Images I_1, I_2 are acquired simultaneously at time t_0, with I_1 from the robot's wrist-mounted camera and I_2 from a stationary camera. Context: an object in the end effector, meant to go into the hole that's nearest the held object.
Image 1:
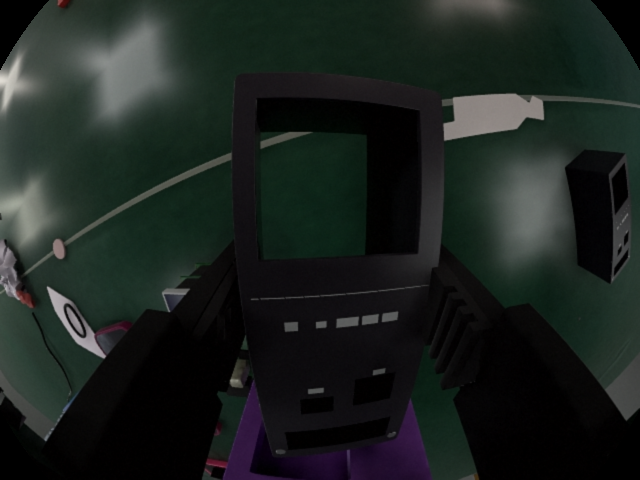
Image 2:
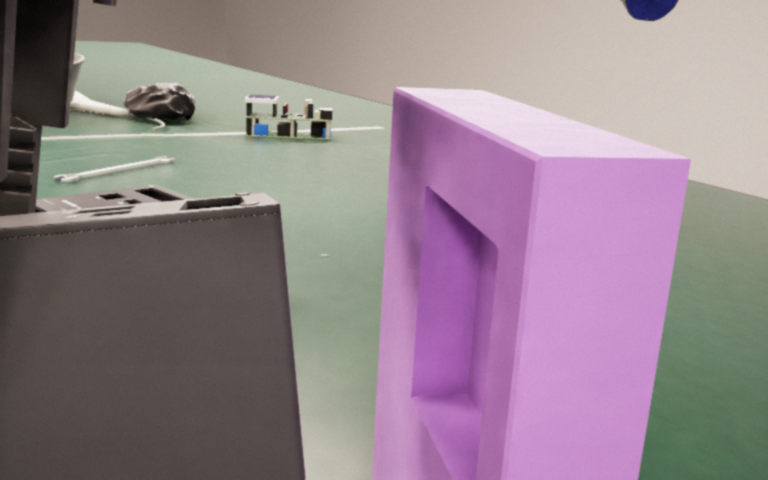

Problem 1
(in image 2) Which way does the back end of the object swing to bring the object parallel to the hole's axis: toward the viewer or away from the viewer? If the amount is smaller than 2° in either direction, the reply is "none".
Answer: none
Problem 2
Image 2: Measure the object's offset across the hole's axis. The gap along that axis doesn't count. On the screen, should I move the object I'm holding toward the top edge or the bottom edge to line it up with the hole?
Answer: bottom
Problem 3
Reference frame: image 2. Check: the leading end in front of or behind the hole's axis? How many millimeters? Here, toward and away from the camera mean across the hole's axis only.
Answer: 8.4 mm behind
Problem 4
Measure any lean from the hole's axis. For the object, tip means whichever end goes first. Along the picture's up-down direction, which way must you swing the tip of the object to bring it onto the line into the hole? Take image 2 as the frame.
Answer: Downward
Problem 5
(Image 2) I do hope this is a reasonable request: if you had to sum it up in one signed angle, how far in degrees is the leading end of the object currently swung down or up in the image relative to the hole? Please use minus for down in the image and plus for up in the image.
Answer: +5.2°
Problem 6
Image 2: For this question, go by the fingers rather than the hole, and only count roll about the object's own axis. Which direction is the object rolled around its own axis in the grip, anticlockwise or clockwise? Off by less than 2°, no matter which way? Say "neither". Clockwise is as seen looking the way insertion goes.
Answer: anticlockwise
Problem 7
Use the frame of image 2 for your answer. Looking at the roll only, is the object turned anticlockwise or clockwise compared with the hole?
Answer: anticlockwise
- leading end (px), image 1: [325, 405]
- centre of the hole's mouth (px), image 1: [303, 435]
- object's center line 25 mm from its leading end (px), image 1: [326, 355]
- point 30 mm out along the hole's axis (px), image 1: [300, 399]
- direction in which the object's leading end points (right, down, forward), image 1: [0.00, 0.98, 0.21]
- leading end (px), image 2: [284, 319]
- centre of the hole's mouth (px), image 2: [446, 335]
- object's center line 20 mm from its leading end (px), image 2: [168, 333]
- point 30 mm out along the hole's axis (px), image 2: [272, 341]
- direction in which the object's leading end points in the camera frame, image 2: [0.98, -0.10, 0.20]
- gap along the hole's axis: 27.1 mm
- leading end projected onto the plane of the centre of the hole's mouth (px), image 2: [432, 315]
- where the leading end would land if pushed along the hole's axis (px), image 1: [324, 436]
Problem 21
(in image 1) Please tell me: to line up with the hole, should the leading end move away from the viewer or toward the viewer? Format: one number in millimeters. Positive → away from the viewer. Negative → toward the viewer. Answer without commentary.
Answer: +0.8
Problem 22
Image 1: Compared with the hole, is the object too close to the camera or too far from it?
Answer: Too close
